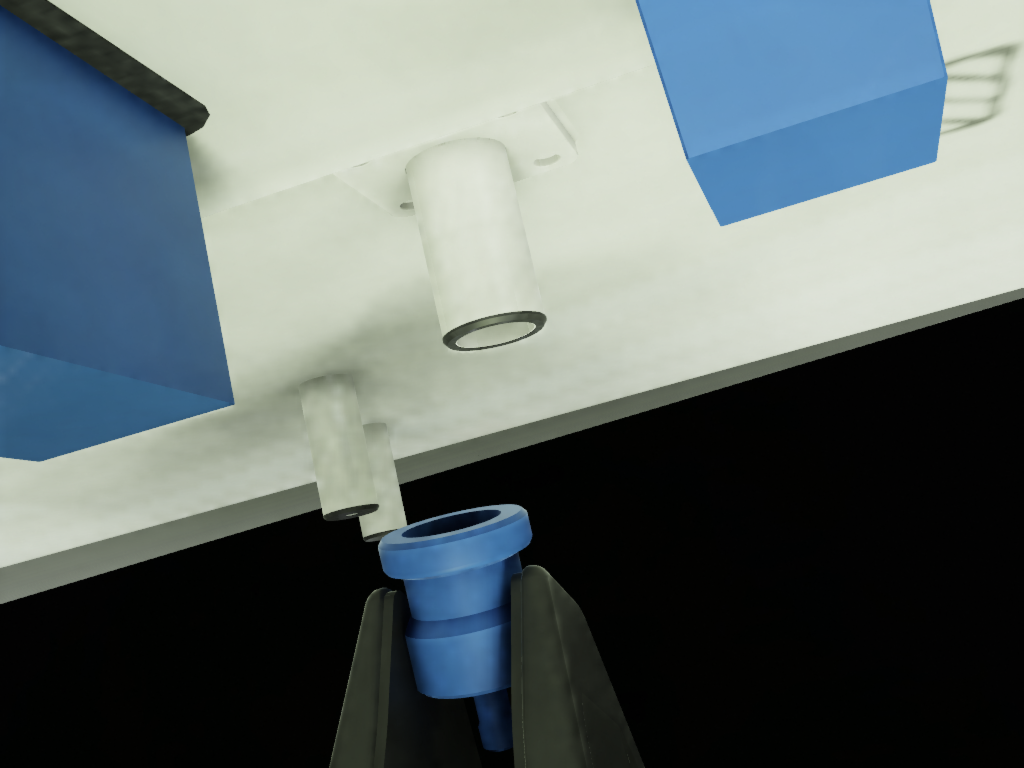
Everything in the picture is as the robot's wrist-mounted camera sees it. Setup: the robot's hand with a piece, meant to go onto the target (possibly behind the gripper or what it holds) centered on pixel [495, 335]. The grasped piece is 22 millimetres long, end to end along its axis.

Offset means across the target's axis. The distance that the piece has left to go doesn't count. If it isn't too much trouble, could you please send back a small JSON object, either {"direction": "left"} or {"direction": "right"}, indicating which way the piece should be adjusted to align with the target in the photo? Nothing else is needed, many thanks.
{"direction": "right"}
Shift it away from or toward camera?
Toward
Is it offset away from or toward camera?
Away
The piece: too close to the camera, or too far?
Too far
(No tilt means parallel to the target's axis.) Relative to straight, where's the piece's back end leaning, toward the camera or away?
It's leaning away from the camera.
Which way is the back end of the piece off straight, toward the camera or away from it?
Away from the camera, by 15°.
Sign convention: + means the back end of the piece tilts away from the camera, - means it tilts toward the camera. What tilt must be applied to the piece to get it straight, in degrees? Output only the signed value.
-15
